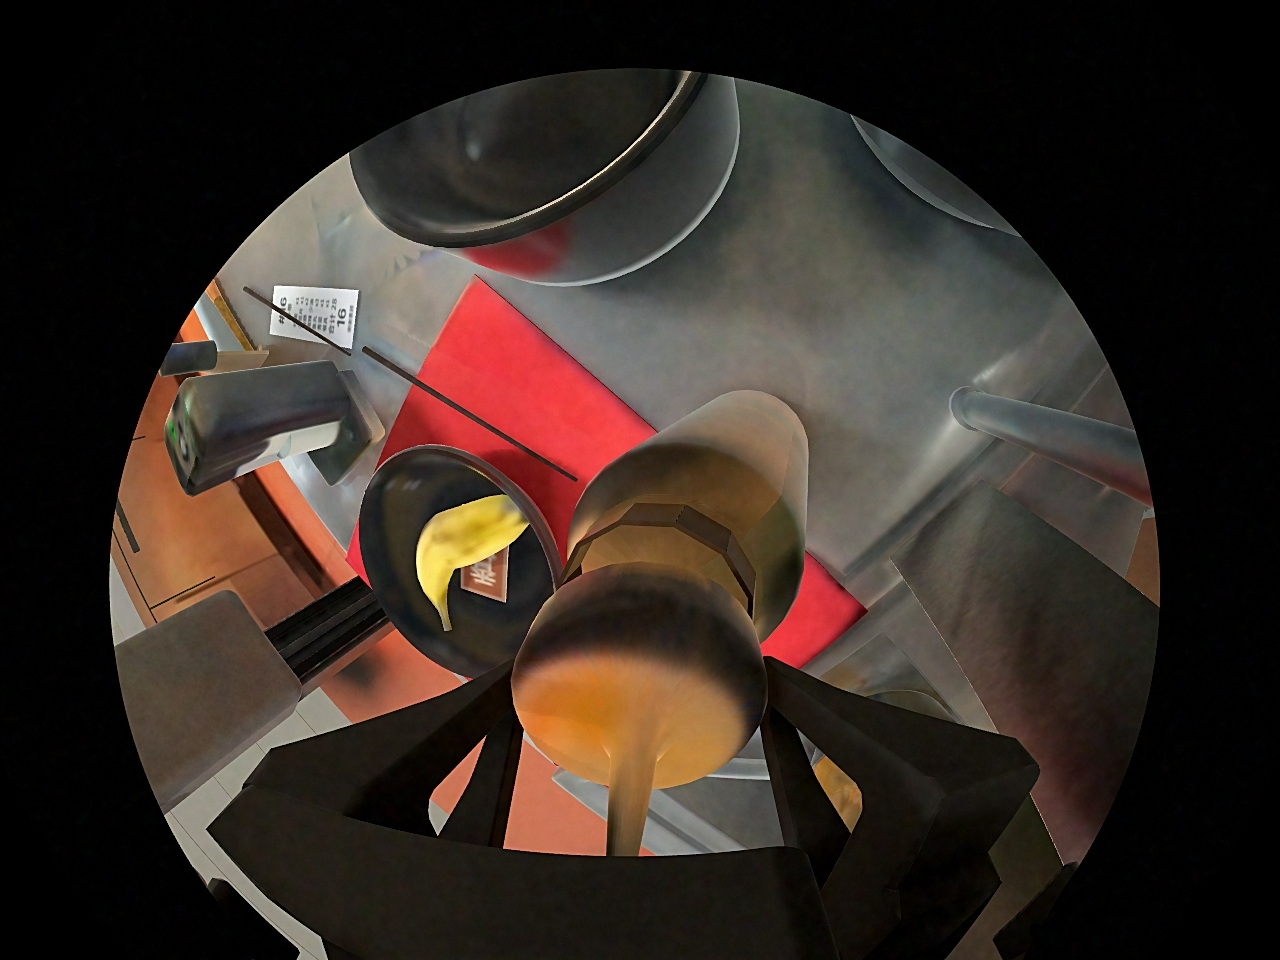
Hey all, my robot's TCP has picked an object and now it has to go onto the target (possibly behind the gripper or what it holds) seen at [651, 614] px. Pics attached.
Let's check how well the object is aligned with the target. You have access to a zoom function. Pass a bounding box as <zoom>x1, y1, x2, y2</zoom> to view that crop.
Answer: <zoom>400, 340, 1020, 960</zoom>
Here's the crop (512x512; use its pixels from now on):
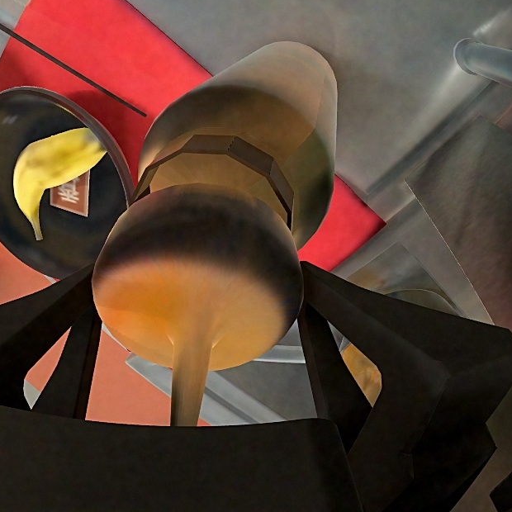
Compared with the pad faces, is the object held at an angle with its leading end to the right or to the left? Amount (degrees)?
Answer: 1° right
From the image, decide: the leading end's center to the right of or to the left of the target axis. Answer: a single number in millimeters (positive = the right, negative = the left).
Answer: 4.0
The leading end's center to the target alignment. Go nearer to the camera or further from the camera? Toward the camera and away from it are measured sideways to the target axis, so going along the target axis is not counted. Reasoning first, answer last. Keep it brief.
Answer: Leading end at (201, 269), target at (207, 226)
Gap along the axis ≈ 10.1 mm
Pushed straight on, it lands at (209, 252)
Its miss has a component of 23.1 px further from the camera
Scale that way ≈ 2.44 px/mm
Offset = 23.1 / 2.44 = 9.5 mm
Answer: Nearer
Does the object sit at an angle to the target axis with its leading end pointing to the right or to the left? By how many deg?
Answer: 14° left
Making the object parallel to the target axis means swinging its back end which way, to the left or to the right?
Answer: Left
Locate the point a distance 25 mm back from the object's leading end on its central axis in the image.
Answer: (201, 324)
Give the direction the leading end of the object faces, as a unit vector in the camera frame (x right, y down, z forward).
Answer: [0.01, -0.26, 0.97]
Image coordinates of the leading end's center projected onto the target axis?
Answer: (199, 243)
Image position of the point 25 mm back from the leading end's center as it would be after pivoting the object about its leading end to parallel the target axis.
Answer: (177, 322)
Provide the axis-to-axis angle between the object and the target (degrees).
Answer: 15
